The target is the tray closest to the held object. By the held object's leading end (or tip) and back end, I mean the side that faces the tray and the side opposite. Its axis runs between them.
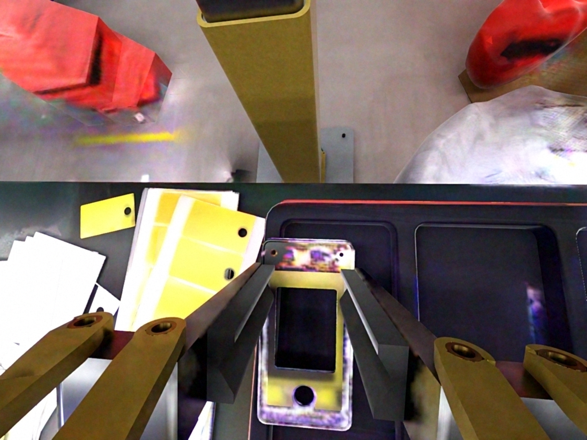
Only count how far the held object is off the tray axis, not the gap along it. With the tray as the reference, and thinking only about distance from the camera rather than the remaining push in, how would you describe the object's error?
Closer to the camera than the target
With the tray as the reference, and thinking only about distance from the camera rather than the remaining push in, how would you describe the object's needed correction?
Further from the camera
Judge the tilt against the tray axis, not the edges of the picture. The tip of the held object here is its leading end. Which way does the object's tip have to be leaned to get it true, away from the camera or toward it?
Away
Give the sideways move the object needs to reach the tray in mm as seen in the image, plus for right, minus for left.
+17.4 mm
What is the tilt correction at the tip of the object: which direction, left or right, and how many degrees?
Right, 5°
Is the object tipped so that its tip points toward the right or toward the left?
Its tip points toward the left.
